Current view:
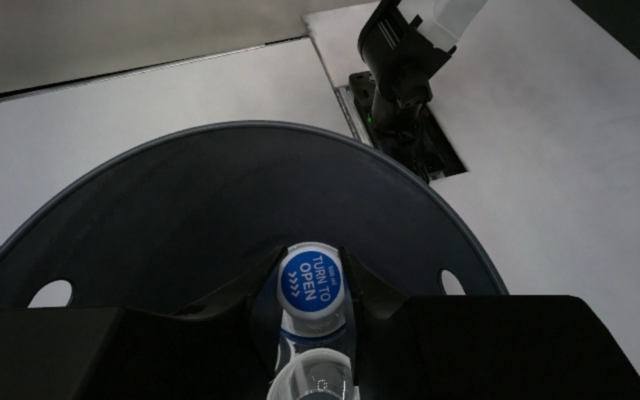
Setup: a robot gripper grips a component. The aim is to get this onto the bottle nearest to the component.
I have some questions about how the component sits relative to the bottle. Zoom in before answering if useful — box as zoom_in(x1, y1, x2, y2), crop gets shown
zoom_in(240, 210, 420, 390)
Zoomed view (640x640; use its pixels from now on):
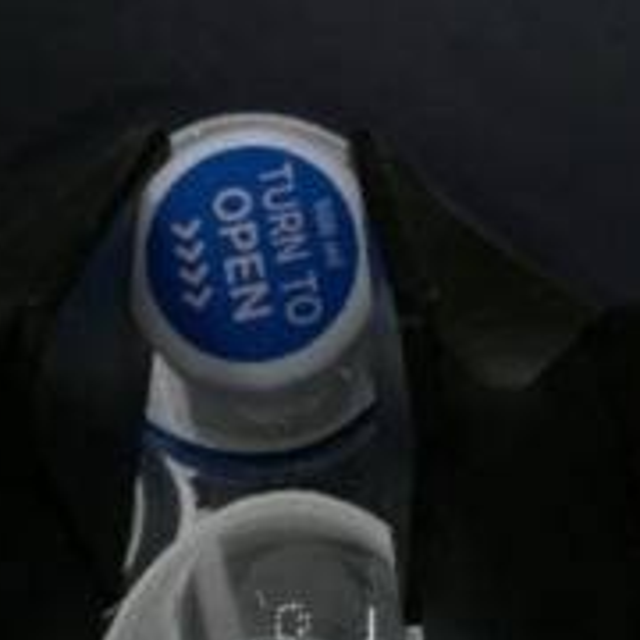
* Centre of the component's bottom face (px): (260,276)
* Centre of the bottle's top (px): (236,209)
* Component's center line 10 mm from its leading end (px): (255,260)
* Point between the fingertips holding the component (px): (256,119)
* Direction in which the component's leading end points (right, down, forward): [0.04, 0.46, 0.89]
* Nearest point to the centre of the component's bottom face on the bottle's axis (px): (235,205)
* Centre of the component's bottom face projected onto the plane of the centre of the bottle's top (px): (260,279)
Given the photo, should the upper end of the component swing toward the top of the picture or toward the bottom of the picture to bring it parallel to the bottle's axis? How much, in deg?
1° down
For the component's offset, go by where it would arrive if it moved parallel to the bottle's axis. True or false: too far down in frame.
True
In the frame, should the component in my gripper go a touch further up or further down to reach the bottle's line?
up
